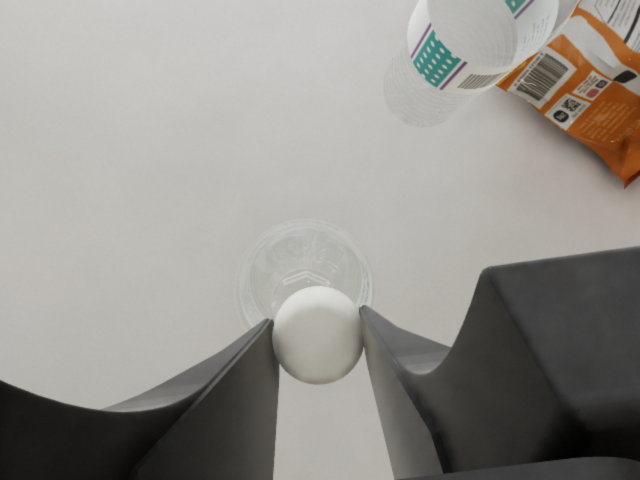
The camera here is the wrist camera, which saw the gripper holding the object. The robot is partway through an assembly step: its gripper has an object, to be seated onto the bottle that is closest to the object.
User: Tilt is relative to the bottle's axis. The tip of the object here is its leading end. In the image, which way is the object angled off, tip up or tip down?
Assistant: Tip up

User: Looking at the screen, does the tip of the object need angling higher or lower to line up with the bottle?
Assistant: Lower

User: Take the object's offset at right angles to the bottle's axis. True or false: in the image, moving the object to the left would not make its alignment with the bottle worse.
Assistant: True

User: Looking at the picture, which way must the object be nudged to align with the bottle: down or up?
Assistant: Up

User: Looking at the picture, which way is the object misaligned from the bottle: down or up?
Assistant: Down

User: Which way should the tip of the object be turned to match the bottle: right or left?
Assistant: Left
